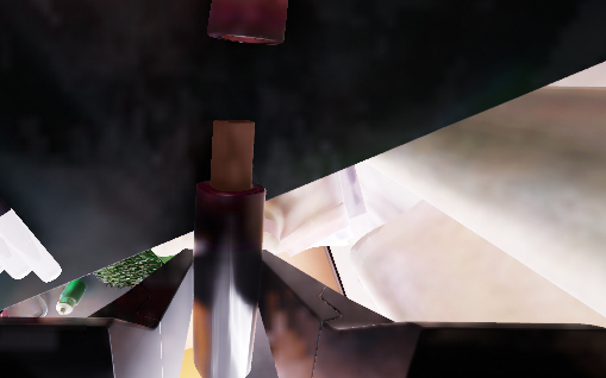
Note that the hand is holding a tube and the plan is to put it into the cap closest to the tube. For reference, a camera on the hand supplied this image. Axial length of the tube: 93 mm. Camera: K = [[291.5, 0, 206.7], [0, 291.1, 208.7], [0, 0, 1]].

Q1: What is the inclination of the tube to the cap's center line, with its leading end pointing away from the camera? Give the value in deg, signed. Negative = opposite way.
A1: 5

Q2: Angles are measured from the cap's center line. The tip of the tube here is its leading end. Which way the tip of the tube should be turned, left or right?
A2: It should be turned to the right.

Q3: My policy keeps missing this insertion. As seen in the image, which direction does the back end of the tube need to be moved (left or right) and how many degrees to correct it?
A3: Left, 5 degrees

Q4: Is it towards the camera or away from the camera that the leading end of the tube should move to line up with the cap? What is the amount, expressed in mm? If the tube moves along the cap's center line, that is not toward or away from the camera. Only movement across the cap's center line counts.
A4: Hard to tell from this view: probably between 11.0 mm towards and 3.0 mm away. A closer look or another angle would help.

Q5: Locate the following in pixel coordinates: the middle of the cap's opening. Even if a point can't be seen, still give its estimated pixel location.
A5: (244, 39)

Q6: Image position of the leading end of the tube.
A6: (233, 120)

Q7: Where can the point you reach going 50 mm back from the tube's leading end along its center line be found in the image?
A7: (226, 272)

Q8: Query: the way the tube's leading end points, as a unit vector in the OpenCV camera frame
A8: [0.02, -0.93, -0.36]

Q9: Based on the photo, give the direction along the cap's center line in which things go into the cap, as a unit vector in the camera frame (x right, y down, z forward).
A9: [0.10, -0.89, -0.44]

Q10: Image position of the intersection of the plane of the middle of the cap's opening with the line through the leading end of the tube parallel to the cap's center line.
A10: (245, 39)
